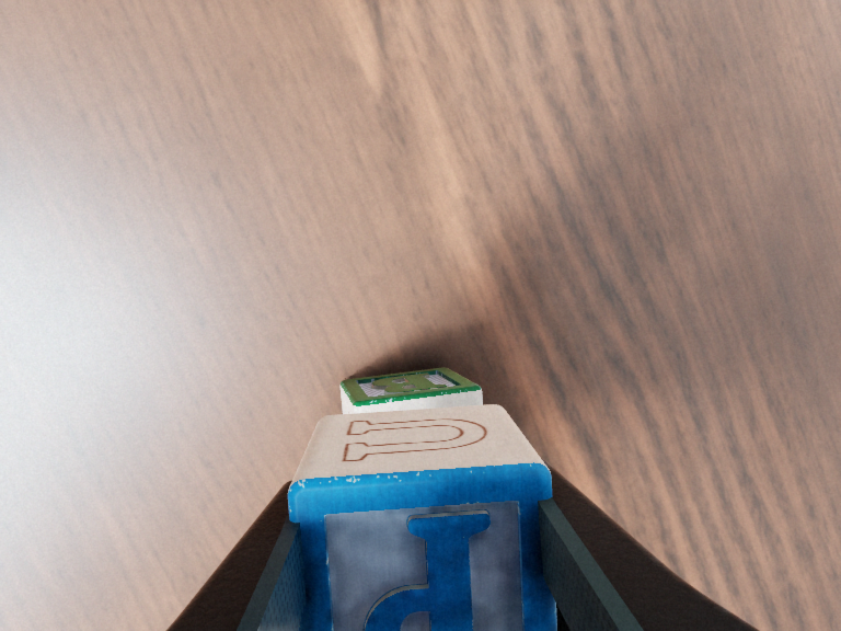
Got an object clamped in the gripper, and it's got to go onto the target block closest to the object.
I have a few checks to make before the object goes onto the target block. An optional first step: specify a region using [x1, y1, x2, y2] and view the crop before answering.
[150, 251, 530, 631]
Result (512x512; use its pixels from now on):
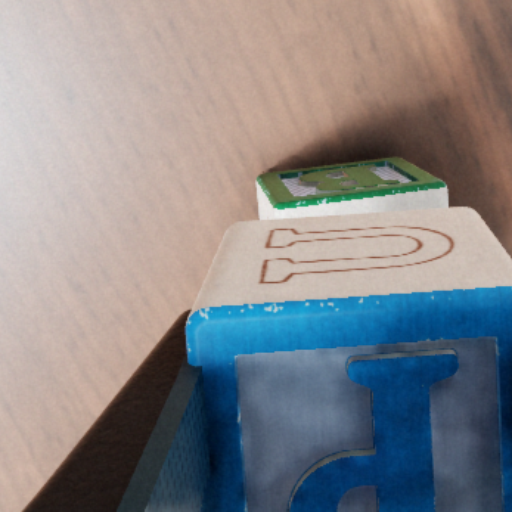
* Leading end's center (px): [359, 334]
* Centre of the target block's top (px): [371, 280]
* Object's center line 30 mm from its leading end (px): [373, 468]
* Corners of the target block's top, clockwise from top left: [275, 204], [448, 180], [461, 352], [292, 383]
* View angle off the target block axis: 21.9°
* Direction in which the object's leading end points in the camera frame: [-0.05, -0.10, 0.99]
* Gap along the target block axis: 40 mm
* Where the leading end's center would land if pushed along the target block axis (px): [305, 250]
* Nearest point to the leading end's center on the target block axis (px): [448, 374]

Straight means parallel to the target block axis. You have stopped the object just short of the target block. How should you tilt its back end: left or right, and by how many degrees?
Right, 10.8°

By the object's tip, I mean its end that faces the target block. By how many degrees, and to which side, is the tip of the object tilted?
10.8° to the right

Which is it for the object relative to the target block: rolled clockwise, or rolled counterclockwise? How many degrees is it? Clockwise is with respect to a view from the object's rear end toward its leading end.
Clockwise, 1.6°

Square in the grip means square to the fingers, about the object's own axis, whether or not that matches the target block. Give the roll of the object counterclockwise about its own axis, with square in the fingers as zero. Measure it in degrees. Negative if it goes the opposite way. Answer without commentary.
-1.2

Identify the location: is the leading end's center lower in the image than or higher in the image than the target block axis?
Higher
